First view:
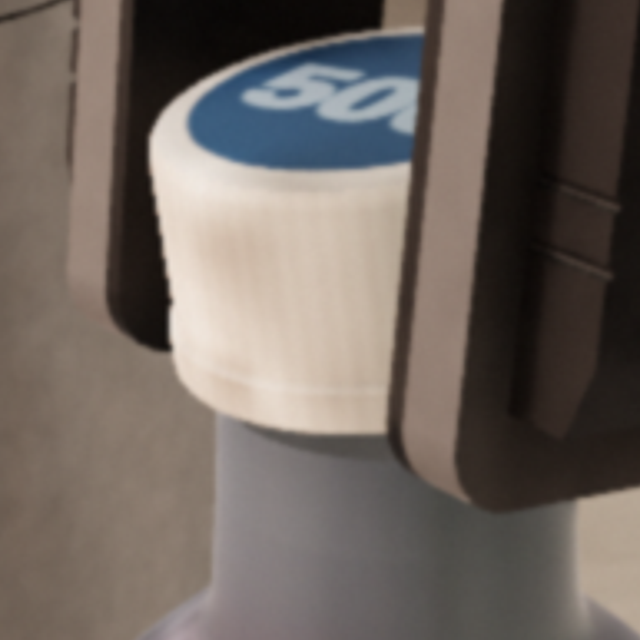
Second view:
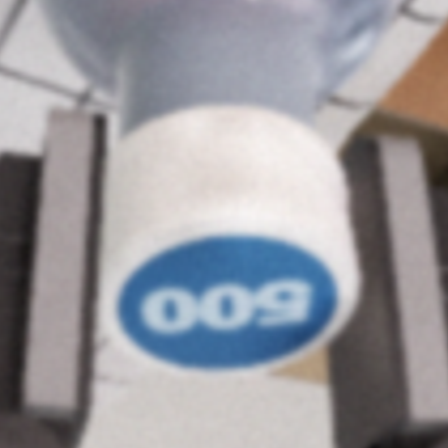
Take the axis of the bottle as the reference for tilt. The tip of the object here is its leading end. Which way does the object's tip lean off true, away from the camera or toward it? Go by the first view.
Away
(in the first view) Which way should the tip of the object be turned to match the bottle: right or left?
Left
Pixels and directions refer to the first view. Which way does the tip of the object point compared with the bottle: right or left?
Right
